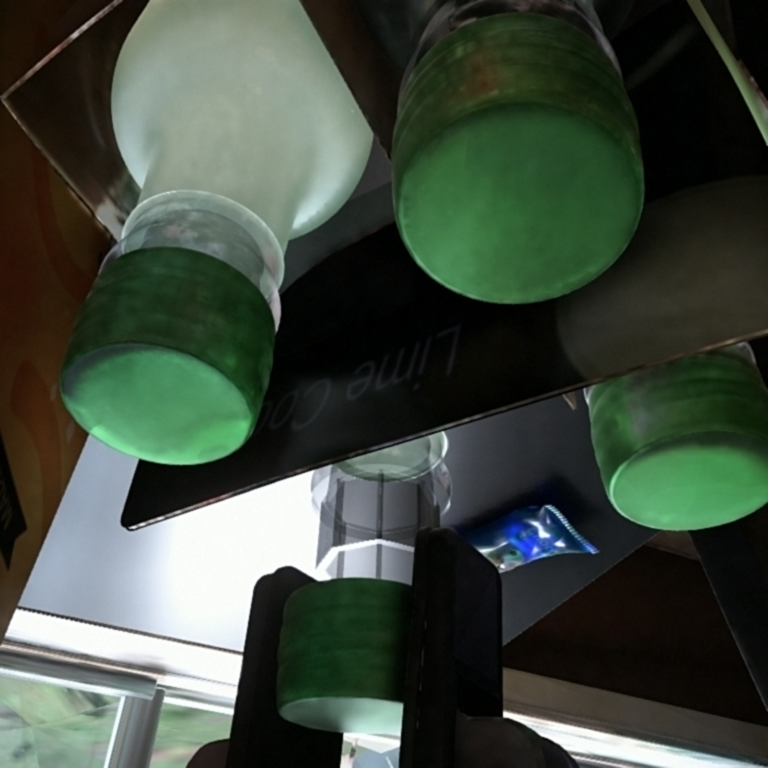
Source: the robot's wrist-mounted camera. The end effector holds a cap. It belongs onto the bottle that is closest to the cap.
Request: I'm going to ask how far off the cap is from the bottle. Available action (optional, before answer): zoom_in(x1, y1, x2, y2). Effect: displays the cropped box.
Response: zoom_in(230, 490, 480, 740)
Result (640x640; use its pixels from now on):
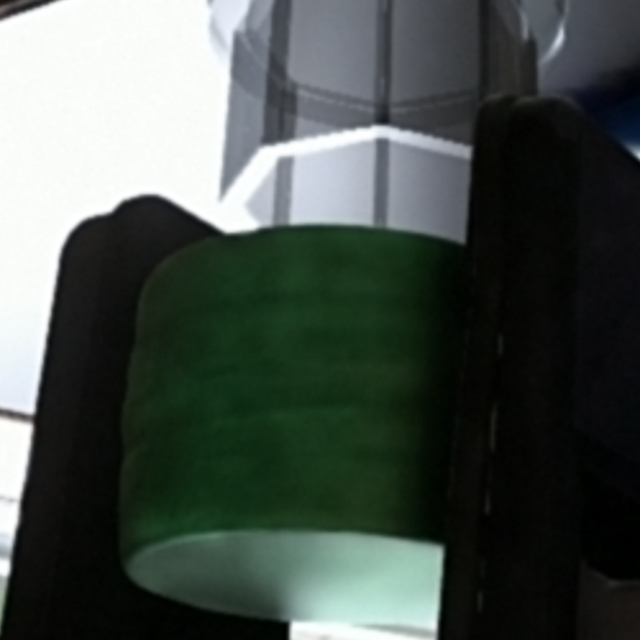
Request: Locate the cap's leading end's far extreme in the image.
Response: (342, 358)
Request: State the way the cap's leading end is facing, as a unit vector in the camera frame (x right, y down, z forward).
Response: [0.03, -0.81, 0.59]
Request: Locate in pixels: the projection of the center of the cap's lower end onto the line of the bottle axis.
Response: (376, 290)
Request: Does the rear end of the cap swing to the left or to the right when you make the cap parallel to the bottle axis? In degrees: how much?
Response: 0 degrees
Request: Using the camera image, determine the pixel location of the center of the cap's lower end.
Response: (343, 292)
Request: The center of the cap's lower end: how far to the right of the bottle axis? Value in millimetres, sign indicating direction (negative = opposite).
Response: -2
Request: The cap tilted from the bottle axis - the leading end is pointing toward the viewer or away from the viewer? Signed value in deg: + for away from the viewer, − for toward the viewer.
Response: -7
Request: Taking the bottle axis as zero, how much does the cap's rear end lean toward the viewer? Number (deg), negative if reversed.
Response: -7
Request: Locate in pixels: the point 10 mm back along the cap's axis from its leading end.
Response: (335, 452)
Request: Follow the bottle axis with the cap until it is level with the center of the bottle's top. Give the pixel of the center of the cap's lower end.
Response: (347, 213)
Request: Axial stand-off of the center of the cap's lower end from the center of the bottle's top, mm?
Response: 6 mm
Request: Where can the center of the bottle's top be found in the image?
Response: (379, 211)
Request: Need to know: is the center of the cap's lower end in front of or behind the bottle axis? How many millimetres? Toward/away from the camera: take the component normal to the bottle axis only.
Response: 0 mm
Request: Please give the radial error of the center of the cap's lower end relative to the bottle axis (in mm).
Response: 2
